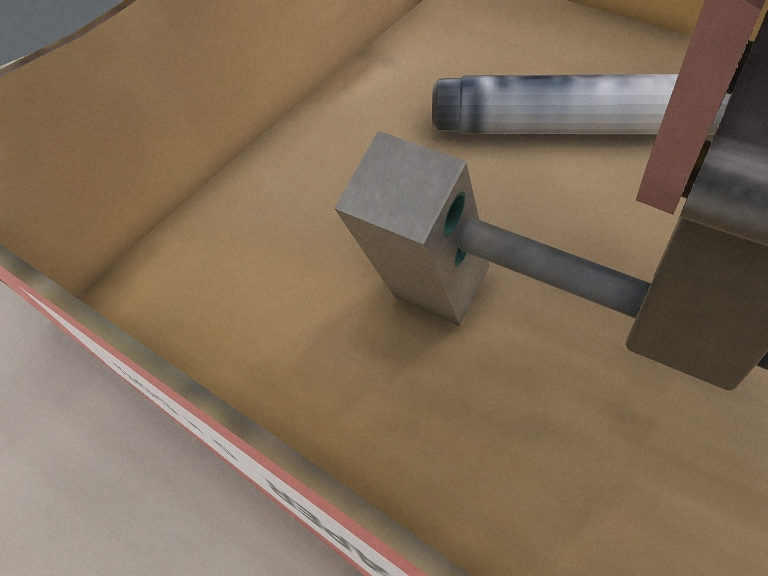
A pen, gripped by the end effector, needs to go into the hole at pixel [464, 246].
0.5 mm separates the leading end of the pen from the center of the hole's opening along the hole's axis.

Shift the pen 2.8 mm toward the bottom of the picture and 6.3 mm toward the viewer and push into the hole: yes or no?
No. That move goes the wrong way. Shift the pen 2.8 mm toward the bottom of the picture and 6.3 mm away from the viewer. Then push it straight in.
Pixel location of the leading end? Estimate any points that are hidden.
(464, 233)
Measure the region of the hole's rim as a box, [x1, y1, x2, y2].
[456, 229, 472, 263]
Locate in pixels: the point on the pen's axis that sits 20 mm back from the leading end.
(549, 265)
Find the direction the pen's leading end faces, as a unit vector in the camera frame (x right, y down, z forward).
[-0.86, -0.37, 0.34]
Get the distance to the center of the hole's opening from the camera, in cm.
15.3 cm
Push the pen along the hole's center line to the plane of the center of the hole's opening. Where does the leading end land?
(462, 232)
